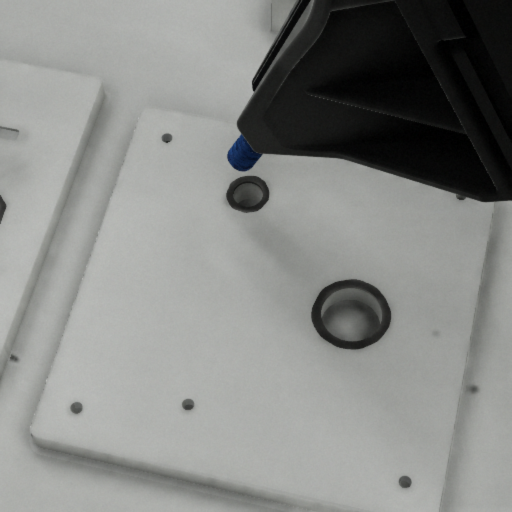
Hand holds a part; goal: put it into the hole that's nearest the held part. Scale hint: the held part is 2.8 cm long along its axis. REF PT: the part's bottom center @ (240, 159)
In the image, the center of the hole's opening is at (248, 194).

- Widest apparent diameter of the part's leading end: 29 px
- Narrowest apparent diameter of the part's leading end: 24 px
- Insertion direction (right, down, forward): [0.02, 0.48, 0.87]
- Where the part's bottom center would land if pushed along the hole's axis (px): (242, 193)
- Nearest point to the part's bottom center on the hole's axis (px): (246, 160)
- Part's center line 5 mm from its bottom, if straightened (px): (239, 149)
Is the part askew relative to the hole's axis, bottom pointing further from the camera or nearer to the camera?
Further
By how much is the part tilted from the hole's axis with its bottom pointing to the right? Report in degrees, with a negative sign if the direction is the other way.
-21
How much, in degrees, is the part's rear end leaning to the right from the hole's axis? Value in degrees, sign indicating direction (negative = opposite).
21
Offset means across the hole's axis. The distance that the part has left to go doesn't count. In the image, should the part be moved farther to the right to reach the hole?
Yes
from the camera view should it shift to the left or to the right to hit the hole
to the right
